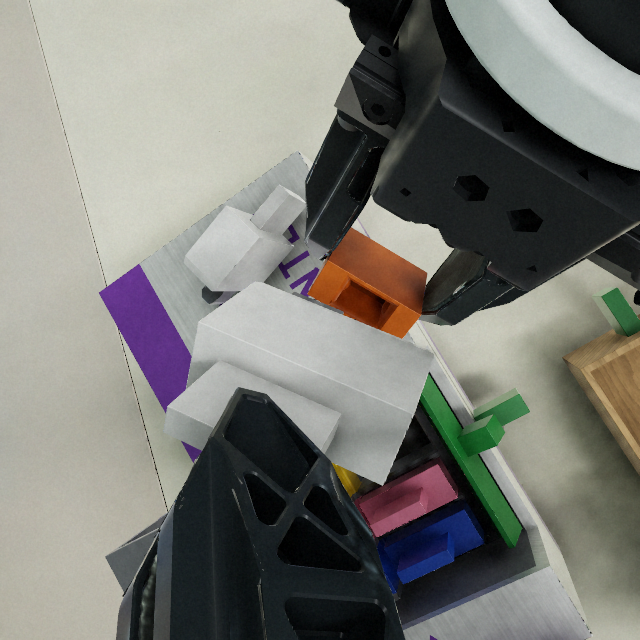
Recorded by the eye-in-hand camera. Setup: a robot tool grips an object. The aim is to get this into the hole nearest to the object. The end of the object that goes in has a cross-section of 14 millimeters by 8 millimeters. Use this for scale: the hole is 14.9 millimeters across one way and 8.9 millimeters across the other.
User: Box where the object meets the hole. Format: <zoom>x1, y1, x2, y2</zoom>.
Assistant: <zoom>190, 130, 520, 460</zoom>
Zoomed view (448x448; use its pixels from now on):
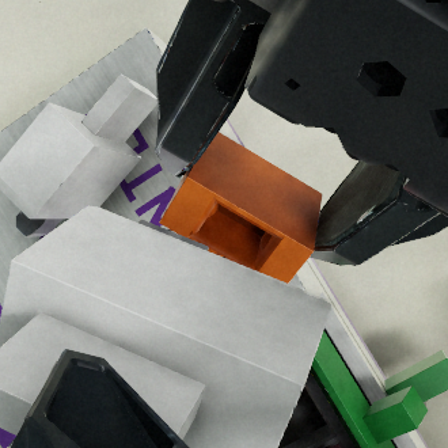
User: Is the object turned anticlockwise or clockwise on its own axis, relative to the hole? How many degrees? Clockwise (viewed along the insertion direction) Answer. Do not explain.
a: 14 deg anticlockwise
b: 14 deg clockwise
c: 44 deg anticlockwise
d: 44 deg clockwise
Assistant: a
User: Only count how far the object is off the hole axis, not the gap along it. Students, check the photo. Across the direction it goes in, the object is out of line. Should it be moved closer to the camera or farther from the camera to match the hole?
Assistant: Farther
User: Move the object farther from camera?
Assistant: Yes
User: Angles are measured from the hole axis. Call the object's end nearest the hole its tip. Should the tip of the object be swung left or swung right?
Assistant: It should be swung left.
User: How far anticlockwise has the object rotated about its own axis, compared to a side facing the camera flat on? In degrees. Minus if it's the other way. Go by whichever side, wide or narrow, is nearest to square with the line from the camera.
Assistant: 24
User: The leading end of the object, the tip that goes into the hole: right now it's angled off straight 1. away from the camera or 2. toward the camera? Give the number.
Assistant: 1
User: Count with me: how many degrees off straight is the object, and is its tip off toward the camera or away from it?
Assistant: 8 degrees, away from the camera.
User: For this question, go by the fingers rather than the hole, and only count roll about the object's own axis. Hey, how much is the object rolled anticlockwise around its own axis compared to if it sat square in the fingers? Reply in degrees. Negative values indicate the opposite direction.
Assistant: 13
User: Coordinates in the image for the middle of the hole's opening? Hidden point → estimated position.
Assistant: (235, 236)
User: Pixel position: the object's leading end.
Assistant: (174, 245)
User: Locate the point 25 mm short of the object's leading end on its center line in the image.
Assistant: (123, 300)
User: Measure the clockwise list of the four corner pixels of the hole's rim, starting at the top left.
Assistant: (214, 201), (278, 238), (254, 270), (192, 234)
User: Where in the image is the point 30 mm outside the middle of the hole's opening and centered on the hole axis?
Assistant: (208, 318)
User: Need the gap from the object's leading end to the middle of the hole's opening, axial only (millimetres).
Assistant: 22.4
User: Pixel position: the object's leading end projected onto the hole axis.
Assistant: (216, 294)
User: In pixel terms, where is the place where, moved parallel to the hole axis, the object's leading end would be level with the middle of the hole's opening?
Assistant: (198, 191)
